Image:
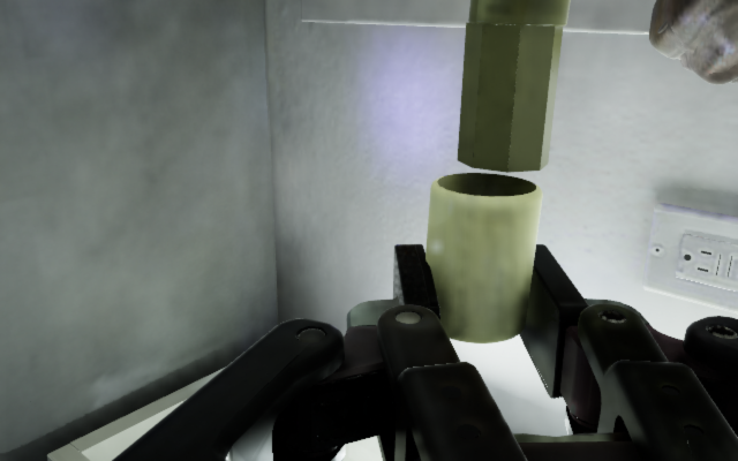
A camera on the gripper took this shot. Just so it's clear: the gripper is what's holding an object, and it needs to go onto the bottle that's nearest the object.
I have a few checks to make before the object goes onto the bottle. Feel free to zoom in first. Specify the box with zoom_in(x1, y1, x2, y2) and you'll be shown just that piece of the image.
zoom_in(310, 80, 590, 360)
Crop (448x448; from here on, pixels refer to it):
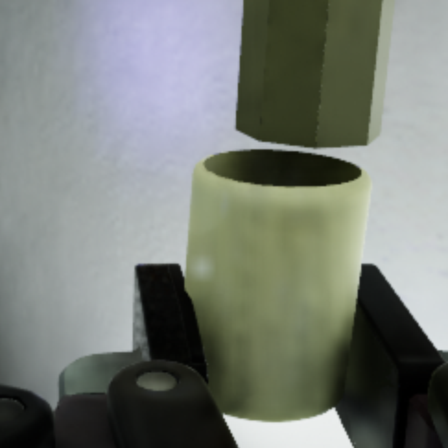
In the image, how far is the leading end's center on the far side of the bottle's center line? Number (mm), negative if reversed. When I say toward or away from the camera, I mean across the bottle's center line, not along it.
-7
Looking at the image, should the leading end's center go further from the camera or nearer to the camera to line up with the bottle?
further
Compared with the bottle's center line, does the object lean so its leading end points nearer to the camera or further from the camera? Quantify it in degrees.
0°
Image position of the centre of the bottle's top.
[306, 132]
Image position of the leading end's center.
[281, 166]
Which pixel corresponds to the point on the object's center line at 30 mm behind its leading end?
[267, 361]
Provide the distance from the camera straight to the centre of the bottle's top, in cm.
15.8 cm
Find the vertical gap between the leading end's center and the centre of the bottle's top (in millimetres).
4 mm
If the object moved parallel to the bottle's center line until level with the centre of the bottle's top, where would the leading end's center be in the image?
[283, 141]
